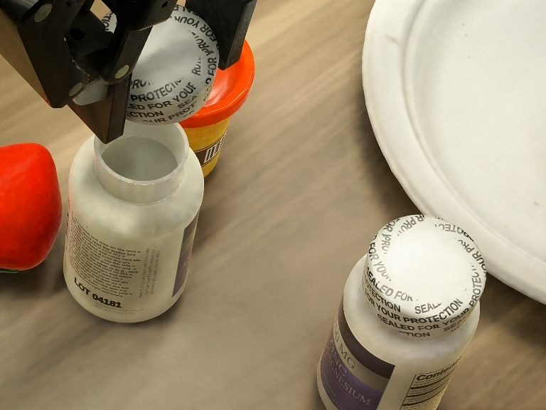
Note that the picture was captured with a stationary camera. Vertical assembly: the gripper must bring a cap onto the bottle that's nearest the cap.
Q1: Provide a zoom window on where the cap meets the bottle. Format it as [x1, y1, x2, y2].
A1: [20, 0, 240, 220]
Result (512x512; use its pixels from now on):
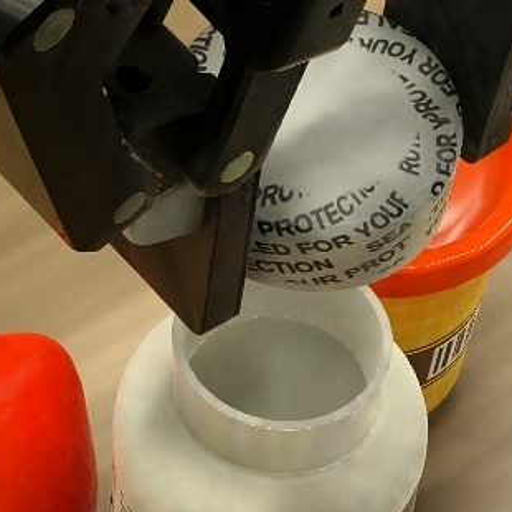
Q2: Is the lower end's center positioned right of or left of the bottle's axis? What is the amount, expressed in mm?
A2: right, 0.6 mm
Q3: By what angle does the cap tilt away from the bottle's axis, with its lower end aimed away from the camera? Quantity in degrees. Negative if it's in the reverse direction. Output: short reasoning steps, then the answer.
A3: Lower end at x=308, y=182
10 mm back along its center line: x=313, y=138
If it were straight, that would be at x=314, y=137
The difference has a component of 1.5 px closer to the camera
At about 5.89 px/mm, that's 1.5 / 5.89 = 0.3 mm
Its rear end leans asin(0.3 / 10) = 2° that way, so its lower end points farther from the camera
=> 2
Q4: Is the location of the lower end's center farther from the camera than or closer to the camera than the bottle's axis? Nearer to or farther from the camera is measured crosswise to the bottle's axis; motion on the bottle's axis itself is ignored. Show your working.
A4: Lower end at x=308, y=182, bottle at x=282, y=337
Gap along the axis ≈ 31.2 mm
Pushed straight on, it lands at x=290, y=315
Its miss has a component of 23.0 px farther from the camera
Scale that way ≈ 5.73 px/mm
Offset = 23.0 / 5.73 = 4.0 mm
=> farther
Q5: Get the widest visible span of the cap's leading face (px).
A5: 280 px
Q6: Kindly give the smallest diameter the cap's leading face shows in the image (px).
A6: 226 px
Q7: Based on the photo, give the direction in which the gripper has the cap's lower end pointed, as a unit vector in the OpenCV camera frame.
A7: [-0.14, 0.52, 0.84]
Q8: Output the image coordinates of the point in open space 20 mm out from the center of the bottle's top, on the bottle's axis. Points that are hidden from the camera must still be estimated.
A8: x=294, y=254
